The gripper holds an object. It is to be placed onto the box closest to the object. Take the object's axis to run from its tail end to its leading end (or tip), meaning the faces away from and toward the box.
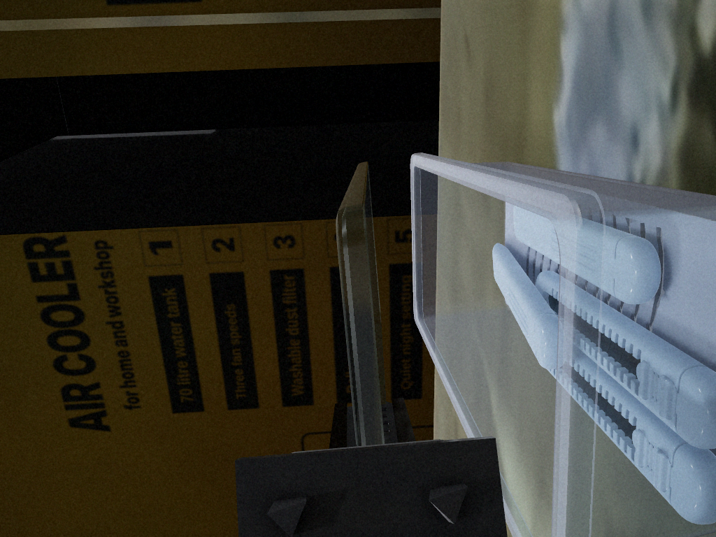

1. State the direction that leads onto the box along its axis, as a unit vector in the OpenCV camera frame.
[1.00, -0.05, 0.04]
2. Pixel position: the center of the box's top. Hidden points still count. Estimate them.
(451, 291)
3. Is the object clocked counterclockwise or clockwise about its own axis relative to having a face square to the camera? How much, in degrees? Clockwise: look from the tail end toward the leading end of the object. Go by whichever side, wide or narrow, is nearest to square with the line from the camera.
Clockwise, 14.5°
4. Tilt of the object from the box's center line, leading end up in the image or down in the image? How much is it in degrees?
Up, 1.6°
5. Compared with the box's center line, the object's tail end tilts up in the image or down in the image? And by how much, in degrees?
Down, 1.6°
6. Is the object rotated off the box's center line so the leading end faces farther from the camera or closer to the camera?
Closer
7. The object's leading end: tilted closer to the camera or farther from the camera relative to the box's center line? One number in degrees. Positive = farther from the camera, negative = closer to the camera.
-4.2
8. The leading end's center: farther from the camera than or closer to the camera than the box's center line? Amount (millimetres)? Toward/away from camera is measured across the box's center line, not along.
Hard to tell from this view: probably between 5.0 mm closer and 6.0 mm farther. I'd look again from closer, or from another side.
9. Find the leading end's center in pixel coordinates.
(377, 293)
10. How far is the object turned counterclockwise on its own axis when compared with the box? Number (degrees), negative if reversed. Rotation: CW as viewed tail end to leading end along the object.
0.7
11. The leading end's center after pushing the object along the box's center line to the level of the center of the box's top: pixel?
(451, 289)
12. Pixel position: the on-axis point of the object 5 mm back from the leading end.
(366, 294)
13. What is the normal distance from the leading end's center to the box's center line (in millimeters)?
1.4 mm
